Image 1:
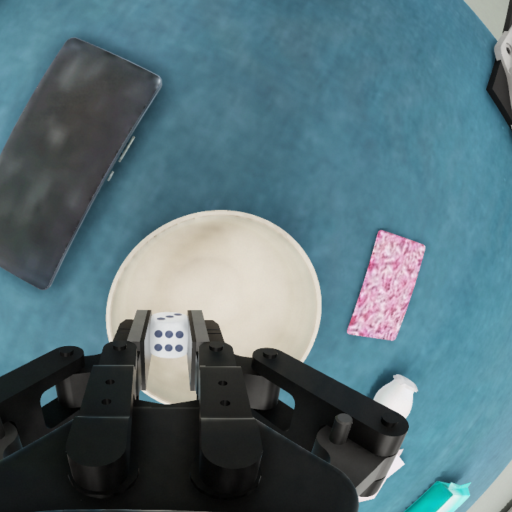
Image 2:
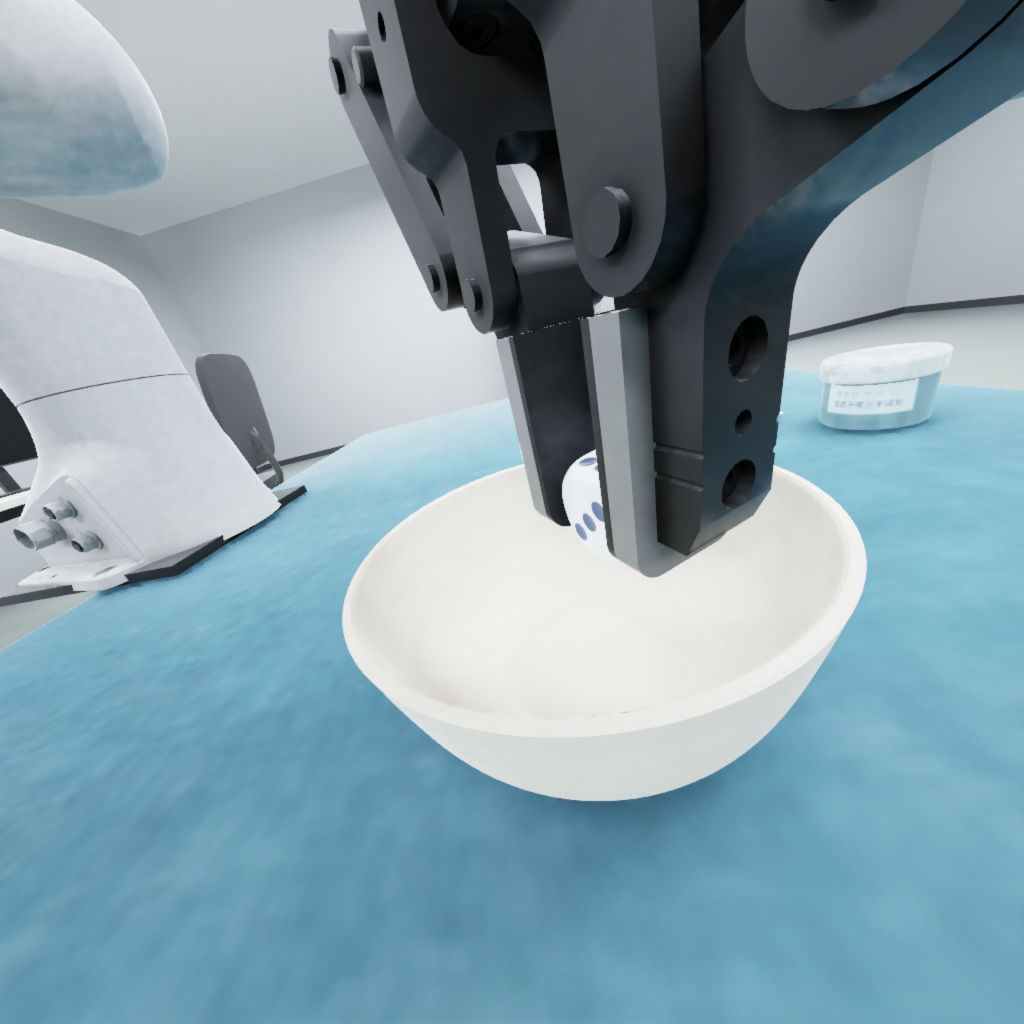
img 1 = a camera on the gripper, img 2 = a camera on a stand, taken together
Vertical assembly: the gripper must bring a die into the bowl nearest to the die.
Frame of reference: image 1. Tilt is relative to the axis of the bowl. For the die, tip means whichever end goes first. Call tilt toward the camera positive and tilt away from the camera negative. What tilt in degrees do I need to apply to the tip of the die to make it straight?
+5°
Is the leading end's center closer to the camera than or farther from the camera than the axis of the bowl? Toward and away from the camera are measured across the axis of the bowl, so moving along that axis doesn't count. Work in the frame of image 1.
Closer
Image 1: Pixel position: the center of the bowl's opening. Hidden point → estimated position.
(218, 324)
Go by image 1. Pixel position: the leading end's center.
(169, 328)
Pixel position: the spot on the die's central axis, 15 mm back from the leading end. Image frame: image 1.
(169, 338)
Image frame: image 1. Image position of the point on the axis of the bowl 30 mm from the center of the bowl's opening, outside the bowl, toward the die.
(229, 352)
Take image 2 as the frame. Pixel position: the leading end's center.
(633, 539)
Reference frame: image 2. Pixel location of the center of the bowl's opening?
(564, 519)
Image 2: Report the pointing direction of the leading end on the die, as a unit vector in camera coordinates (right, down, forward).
[0.31, 0.84, 0.45]
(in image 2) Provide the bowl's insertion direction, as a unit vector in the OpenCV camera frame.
[0.23, 0.88, 0.41]
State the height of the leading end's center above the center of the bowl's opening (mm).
4.0 mm
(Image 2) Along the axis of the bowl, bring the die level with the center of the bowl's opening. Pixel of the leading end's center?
(635, 555)
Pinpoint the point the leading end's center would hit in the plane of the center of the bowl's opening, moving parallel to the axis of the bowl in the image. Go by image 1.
(168, 325)
